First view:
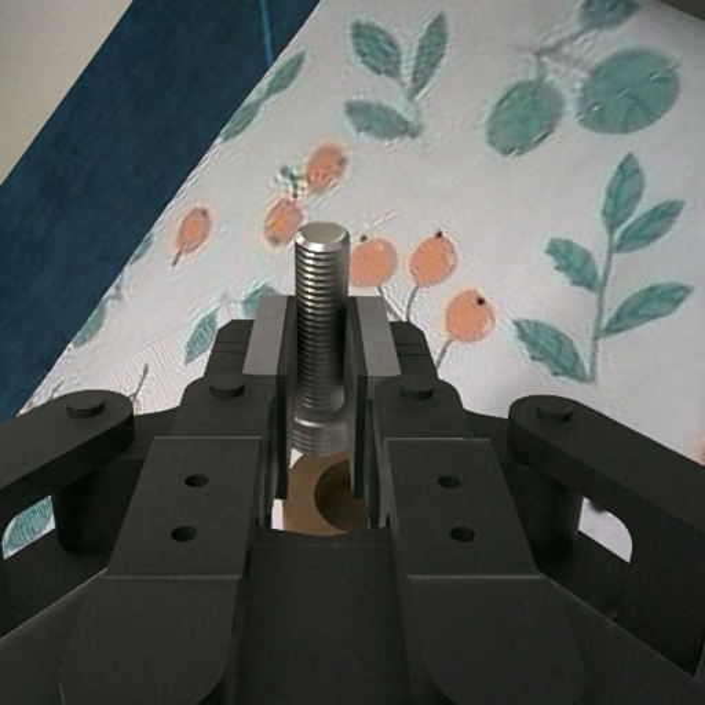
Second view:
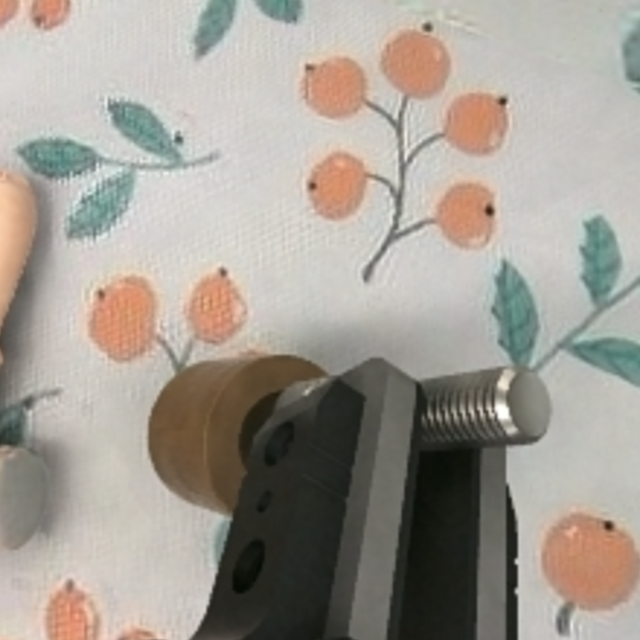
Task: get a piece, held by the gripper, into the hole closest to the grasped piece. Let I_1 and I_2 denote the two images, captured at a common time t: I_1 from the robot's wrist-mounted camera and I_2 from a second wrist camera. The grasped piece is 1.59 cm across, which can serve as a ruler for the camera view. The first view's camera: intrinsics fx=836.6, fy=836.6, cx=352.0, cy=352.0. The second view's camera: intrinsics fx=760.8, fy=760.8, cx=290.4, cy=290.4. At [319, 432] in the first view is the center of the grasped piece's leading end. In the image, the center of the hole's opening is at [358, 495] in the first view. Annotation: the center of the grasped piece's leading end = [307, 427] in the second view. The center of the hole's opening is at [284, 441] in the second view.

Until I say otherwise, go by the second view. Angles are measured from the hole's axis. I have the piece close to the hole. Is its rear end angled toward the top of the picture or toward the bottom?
Top

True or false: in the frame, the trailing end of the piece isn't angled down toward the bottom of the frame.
True

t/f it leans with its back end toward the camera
false

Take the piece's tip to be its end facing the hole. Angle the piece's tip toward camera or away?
away

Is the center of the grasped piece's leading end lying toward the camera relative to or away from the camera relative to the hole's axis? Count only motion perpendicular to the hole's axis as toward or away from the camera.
toward

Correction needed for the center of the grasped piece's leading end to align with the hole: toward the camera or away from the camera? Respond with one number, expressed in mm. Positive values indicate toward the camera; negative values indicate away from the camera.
-9

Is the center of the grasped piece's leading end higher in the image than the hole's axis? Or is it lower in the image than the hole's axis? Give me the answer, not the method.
higher

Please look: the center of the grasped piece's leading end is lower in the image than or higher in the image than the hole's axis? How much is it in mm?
higher, 3 mm
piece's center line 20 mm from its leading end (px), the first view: [320, 360]
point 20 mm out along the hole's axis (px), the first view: [363, 443]
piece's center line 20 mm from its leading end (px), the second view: [378, 419]
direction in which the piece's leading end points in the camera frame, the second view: [-0.52, 0.21, 0.83]
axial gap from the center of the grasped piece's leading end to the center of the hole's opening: 24 mm
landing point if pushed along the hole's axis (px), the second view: [247, 421]
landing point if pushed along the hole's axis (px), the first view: [317, 495]
